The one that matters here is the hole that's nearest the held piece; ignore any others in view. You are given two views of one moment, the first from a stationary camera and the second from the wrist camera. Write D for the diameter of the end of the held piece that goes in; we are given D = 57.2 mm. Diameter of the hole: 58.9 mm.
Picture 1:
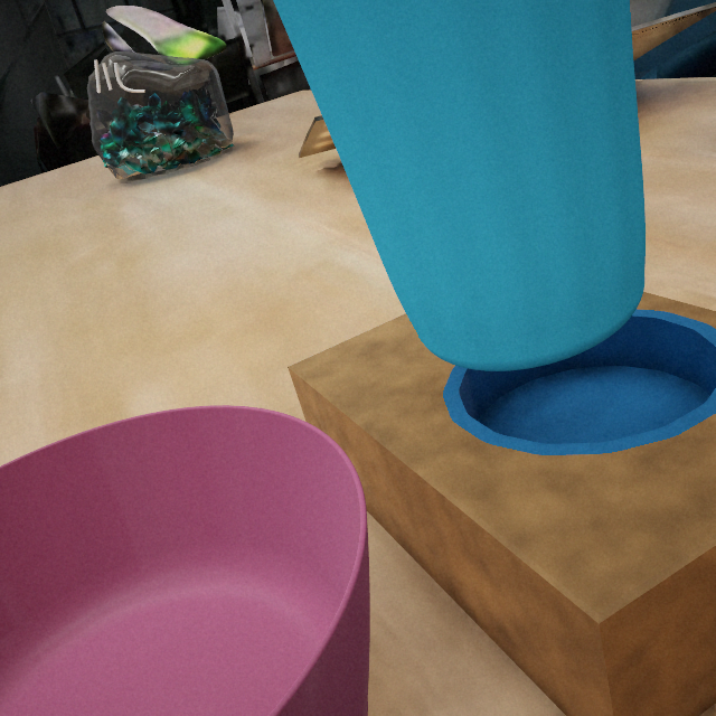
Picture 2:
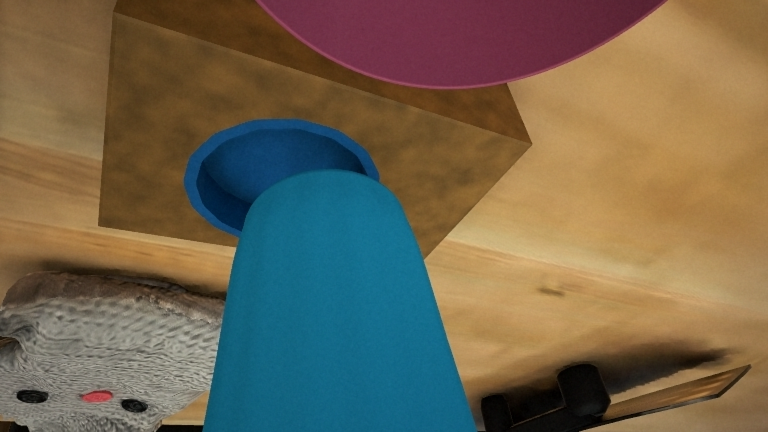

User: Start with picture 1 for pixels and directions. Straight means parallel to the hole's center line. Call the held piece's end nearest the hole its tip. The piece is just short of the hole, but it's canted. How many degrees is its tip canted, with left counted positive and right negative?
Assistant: -3°
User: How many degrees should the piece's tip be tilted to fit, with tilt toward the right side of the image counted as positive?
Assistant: -3°
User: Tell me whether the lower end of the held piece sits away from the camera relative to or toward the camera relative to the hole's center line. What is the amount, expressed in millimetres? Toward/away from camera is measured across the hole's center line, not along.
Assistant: 9.1 mm away
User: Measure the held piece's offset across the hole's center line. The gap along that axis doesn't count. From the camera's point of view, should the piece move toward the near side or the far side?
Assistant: Toward the near side.
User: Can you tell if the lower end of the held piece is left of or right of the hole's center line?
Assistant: left
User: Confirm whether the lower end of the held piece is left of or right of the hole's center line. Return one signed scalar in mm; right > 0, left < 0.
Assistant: -10.4
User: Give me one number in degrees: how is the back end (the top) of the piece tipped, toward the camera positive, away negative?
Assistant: +4°
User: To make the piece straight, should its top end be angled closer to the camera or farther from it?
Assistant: It should be angled farther from the camera.
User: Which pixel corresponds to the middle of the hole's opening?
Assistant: [583, 371]
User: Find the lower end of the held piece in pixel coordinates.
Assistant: [529, 315]
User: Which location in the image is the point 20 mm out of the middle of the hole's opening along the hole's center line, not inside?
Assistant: [572, 294]
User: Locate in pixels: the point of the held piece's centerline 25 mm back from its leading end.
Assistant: [506, 222]
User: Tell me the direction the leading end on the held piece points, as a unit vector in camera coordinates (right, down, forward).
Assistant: [0.32, 0.83, 0.47]
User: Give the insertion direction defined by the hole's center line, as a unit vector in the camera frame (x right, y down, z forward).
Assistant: [0.25, 0.87, 0.42]
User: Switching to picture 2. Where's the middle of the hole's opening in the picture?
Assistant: [285, 190]
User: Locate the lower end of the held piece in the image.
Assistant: [325, 220]
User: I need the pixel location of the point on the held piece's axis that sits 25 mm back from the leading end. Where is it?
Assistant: [330, 279]
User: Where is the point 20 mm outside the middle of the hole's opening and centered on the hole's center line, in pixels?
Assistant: [285, 237]
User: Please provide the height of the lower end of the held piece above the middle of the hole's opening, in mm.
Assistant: 12.4
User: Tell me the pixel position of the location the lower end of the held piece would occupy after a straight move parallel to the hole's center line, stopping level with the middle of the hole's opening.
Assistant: [324, 193]
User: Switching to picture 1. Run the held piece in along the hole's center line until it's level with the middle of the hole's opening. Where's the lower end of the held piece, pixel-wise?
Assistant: [536, 359]
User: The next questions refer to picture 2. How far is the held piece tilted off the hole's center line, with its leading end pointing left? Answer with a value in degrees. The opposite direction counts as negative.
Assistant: 0
